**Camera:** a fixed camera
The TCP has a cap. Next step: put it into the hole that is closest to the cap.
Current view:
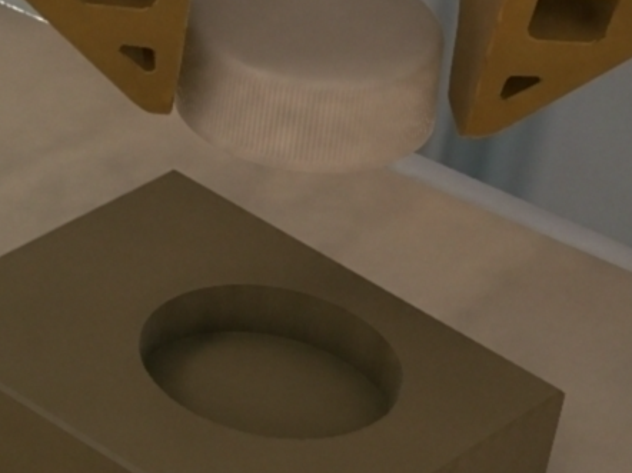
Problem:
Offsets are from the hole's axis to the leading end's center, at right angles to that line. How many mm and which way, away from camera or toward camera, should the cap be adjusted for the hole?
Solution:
15.8 mm toward the camera.
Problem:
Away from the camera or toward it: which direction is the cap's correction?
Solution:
Toward the camera.
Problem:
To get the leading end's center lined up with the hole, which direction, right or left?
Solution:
Right
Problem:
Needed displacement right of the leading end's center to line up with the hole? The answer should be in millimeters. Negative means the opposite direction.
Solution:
2.2
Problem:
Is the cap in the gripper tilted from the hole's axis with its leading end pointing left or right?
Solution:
Right
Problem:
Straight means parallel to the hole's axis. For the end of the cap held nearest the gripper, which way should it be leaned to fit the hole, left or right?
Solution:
right
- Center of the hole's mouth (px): (271, 359)
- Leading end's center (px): (304, 105)
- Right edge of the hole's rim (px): (403, 385)
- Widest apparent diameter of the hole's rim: 268 px
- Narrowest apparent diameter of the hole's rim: 149 px
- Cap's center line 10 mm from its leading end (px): (312, 41)
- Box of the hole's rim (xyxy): [139, 284, 402, 439]
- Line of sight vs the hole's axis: 56°
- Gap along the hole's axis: 31.4 mm
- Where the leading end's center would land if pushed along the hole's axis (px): (267, 295)
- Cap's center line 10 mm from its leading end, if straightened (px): (316, 42)
